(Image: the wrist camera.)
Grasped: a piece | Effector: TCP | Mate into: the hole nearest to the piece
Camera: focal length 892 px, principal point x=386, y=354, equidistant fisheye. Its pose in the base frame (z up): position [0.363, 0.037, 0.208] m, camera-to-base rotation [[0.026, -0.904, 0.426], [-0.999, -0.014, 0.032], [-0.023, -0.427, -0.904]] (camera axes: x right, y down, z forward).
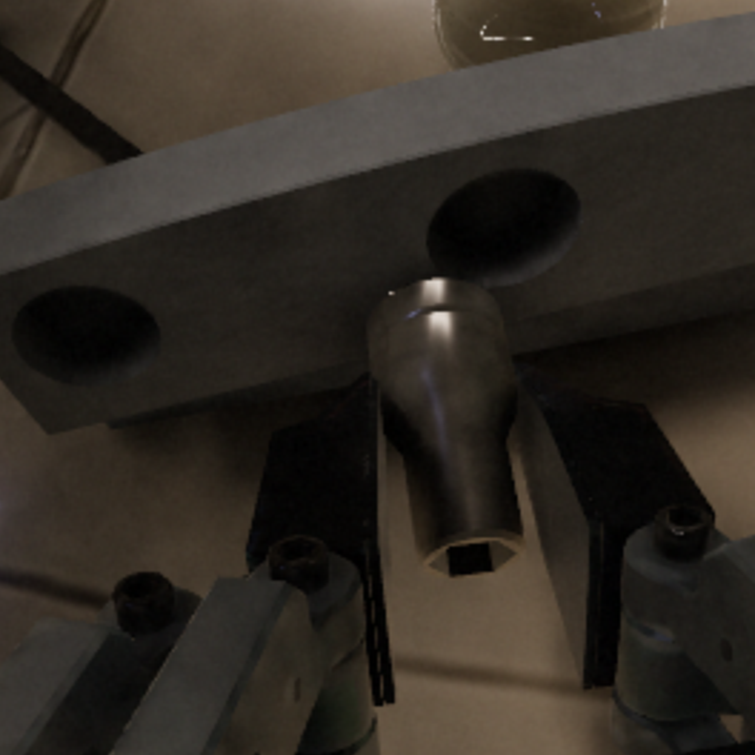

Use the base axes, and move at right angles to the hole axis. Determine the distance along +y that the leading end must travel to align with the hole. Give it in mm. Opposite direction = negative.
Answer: -10.8
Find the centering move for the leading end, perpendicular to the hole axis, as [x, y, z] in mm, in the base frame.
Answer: [5.6, -10.8, 14.3]
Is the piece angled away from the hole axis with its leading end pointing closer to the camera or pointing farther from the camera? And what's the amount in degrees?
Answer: Closer, 1 deg
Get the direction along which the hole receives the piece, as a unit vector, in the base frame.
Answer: [0.96, 0.18, -0.23]
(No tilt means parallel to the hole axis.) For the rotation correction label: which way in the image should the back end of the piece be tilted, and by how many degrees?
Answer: Right, 3°
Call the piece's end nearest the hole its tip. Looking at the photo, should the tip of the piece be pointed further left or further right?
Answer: It should be pointed further left.
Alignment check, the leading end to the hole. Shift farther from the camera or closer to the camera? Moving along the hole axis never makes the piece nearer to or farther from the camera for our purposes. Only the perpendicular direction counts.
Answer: Closer
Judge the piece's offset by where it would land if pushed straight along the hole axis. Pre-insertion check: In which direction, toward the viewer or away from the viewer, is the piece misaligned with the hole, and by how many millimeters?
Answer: Away from the viewer, 12.0 mm
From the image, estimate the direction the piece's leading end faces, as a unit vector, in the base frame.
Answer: [0.97, 0.13, -0.20]
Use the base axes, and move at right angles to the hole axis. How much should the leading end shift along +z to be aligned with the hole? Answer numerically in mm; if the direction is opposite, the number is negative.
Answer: +14.3
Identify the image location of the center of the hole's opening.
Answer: x=505, y=231
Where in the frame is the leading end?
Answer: x=432, y=314
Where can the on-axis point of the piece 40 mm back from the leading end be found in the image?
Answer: x=470, y=545
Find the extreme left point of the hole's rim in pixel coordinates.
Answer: x=428, y=254
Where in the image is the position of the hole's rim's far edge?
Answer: x=517, y=283
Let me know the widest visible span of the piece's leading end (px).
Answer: 128 px
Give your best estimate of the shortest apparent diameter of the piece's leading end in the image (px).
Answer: 80 px
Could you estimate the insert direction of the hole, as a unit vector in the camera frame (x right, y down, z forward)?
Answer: [-0.15, -0.77, 0.62]
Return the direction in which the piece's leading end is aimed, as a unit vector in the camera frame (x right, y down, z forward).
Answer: [-0.10, -0.79, 0.60]
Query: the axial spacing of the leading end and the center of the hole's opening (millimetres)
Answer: 1.2 mm
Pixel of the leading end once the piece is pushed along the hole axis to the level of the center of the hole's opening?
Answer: x=430, y=309
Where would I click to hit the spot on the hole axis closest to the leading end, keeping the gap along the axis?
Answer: x=507, y=237
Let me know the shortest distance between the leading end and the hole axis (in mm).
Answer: 18.8 mm
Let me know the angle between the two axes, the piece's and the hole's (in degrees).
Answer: 4 deg
